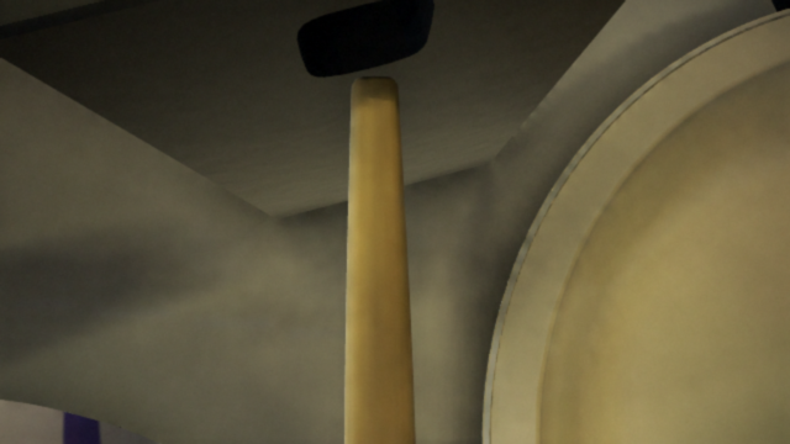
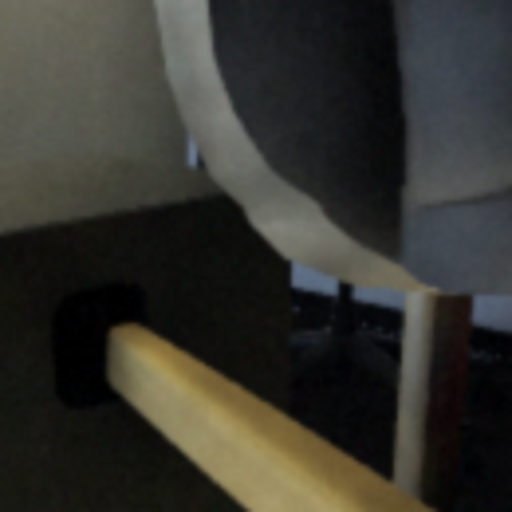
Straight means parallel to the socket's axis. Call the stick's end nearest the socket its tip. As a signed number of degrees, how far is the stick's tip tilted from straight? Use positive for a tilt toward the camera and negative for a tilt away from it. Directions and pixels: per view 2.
-12°

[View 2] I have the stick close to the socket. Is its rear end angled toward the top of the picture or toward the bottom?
Bottom
